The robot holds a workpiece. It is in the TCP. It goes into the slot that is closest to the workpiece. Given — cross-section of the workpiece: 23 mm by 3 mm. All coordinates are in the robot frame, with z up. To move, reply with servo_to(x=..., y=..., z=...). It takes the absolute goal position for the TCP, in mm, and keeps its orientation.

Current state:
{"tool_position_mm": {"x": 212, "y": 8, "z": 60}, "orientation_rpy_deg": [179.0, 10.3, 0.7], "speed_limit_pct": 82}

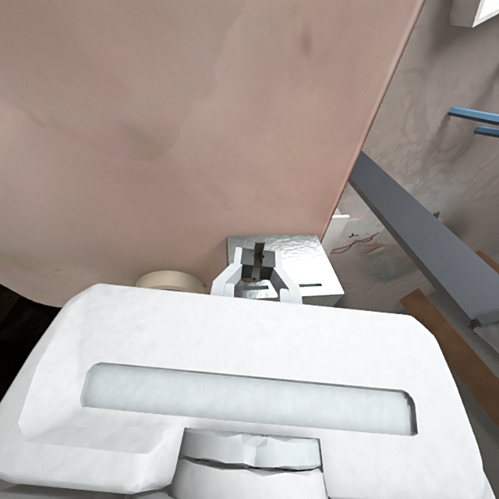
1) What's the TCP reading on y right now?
8 mm
